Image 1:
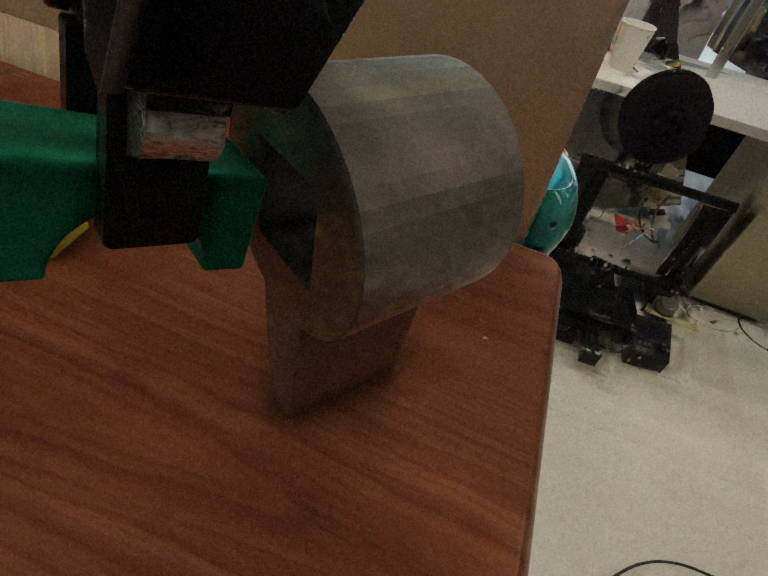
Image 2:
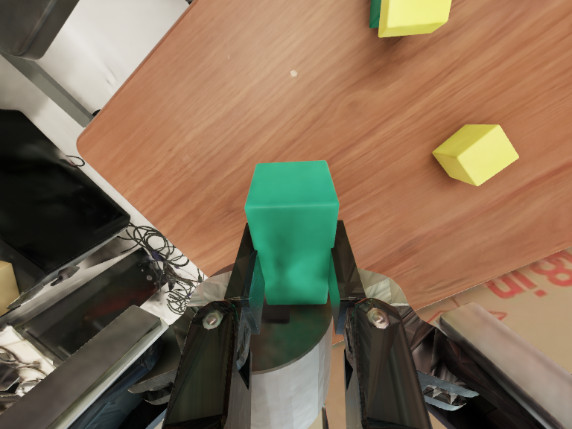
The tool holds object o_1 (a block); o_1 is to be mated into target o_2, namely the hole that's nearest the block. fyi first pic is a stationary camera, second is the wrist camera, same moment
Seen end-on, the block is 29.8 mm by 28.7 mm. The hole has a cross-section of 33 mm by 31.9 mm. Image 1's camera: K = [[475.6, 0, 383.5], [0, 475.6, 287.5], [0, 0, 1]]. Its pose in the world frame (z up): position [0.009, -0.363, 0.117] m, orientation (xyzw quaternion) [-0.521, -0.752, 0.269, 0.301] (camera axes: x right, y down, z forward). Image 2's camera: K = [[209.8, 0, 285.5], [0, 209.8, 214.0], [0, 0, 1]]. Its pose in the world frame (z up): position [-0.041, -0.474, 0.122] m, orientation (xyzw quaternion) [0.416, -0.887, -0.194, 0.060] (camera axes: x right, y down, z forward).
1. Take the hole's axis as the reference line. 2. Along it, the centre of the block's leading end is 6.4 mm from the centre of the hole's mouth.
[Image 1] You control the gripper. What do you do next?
Swing the block's back end 13.4 degrees toward the bottom of the picture and 10.1 degrees away from the viewer, pivoting on its leading end. Move the block 6.6 mm toward the bottom of the picture and 18.6 mm toward the viewer. Then slide it straight in.
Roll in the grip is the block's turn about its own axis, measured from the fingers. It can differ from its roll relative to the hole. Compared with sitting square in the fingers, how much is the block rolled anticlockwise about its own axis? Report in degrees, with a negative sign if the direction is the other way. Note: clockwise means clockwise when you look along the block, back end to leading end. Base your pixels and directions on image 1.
0.6
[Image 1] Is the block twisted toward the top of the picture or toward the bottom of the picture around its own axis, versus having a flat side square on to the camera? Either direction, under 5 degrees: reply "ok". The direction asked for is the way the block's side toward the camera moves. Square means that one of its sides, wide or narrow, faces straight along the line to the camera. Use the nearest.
down
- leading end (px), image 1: [234, 201]
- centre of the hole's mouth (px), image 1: [284, 214]
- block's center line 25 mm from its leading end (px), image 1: [145, 196]
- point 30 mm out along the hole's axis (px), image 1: [172, 241]
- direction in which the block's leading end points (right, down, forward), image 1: [0.71, -0.08, 0.70]
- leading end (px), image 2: [296, 278]
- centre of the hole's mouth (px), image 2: [260, 296]
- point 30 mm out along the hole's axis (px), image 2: [253, 246]
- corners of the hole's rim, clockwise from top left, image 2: [238, 275], [291, 275], [289, 323], [219, 323]
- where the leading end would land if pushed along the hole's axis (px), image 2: [296, 287]
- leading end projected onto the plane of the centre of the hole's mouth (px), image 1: [254, 197]
